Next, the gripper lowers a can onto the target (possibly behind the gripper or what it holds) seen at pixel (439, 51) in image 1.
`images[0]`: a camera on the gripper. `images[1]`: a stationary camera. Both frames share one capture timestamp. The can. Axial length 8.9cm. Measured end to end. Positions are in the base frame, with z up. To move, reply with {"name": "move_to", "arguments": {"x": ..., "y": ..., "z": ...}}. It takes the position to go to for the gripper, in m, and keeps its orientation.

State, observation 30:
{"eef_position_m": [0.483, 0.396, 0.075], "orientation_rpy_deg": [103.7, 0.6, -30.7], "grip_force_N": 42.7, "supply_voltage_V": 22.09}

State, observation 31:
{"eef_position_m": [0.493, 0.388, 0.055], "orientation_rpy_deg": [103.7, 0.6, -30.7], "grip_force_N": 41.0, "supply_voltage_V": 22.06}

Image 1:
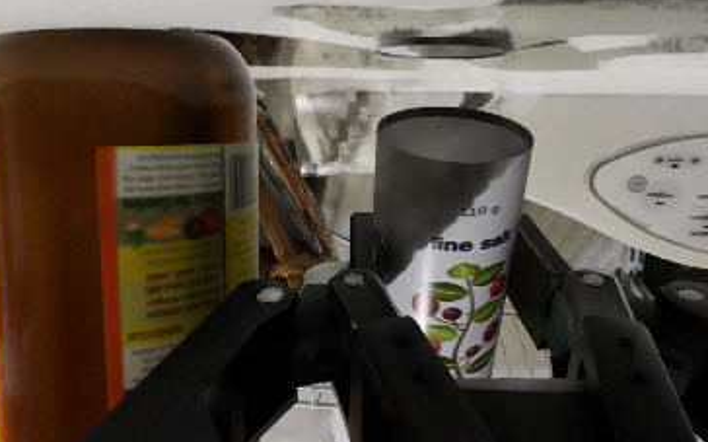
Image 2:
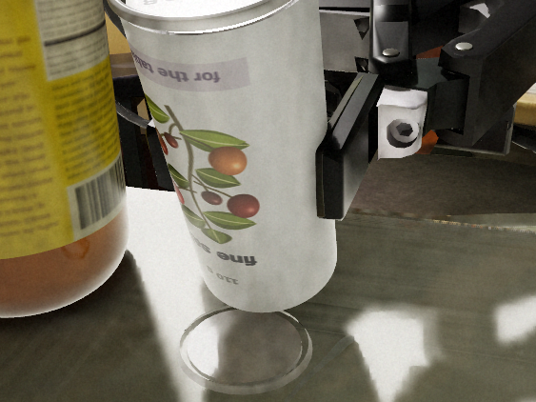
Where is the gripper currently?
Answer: [0.493, 0.388, 0.055]
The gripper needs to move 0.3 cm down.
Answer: {"name": "move_to", "arguments": {"x": 0.493, "y": 0.388, "z": 0.052}}
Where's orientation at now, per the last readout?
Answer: [103.7, 0.6, -30.7]
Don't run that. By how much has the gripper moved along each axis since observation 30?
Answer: [0.010, -0.008, -0.020]
